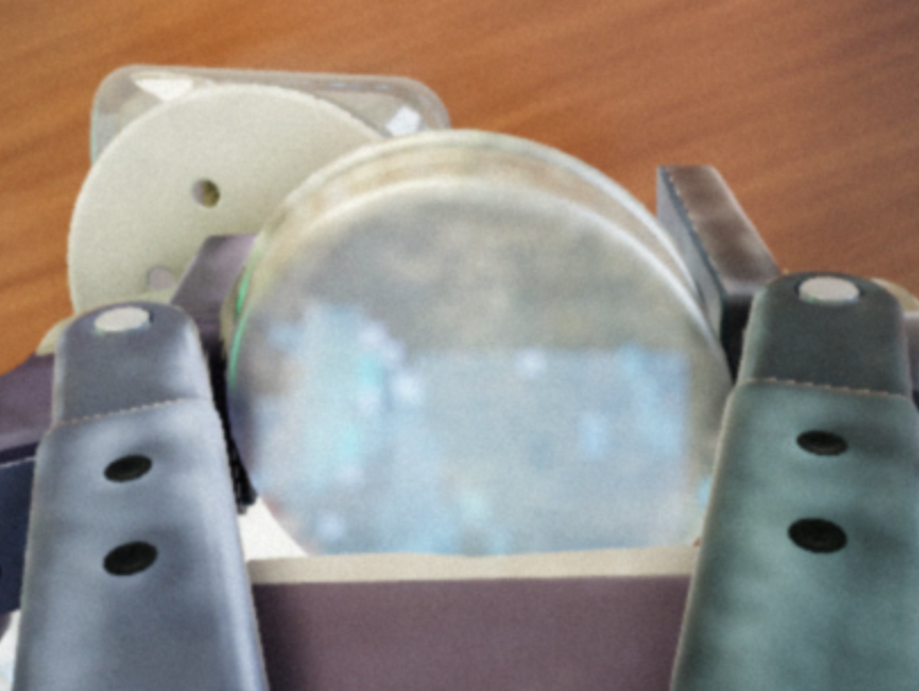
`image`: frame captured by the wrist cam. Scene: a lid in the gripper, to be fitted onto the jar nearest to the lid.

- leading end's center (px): [473, 364]
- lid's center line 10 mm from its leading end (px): [474, 418]
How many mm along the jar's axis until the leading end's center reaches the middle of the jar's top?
Can't tell exactly from nearly end-on: about 6 to 20 mm. A side view would help.
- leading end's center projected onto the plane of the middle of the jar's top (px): [465, 330]
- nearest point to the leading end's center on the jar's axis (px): [249, 312]
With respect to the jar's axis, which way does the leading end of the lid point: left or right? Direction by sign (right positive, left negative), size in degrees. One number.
3
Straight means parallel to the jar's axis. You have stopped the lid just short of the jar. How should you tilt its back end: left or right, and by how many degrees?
Right, 3°
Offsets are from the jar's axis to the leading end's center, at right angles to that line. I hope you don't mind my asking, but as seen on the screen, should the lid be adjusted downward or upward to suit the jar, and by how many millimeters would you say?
Upward, 5.1 mm
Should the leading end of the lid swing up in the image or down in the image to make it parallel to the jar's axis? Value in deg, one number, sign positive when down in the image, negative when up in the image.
13
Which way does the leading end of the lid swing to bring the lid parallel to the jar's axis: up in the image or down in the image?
down
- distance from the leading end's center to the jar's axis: 22.0 mm
